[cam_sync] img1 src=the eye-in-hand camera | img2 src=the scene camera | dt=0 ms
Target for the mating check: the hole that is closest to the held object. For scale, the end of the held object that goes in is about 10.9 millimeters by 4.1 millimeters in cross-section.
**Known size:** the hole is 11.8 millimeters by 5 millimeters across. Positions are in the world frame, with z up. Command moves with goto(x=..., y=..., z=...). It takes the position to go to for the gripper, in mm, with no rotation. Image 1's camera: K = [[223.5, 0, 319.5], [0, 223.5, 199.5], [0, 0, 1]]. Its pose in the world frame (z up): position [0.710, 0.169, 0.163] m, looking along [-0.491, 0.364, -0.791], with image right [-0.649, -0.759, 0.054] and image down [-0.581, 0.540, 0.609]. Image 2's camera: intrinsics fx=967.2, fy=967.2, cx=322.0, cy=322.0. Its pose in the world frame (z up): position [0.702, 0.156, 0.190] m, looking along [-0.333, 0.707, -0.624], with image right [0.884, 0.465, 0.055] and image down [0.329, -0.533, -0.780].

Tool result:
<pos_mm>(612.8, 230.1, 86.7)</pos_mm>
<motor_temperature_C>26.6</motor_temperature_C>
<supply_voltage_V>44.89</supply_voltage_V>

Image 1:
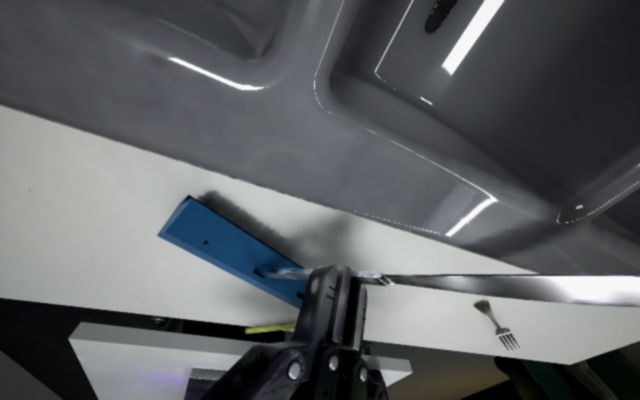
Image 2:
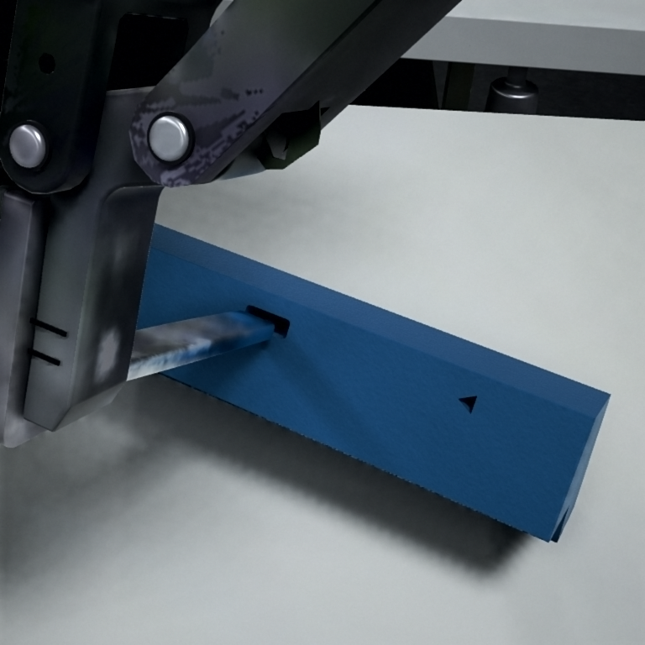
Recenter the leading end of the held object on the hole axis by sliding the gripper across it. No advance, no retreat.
goto(x=614.3, y=230.5, z=87.5)

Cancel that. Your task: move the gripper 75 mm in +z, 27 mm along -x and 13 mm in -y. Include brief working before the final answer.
Now at (612.8, 230.1, 86.7)
Move by (-27.0, -13.0, 75.0)
x: 612.8 - 27.0 = 585.8
y: 230.1 - 13.0 = 217.1
z: 86.7 + 75.0 = 161.7
Final answer: goto(x=585.8, y=217.1, z=161.7)

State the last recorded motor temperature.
26.6 C
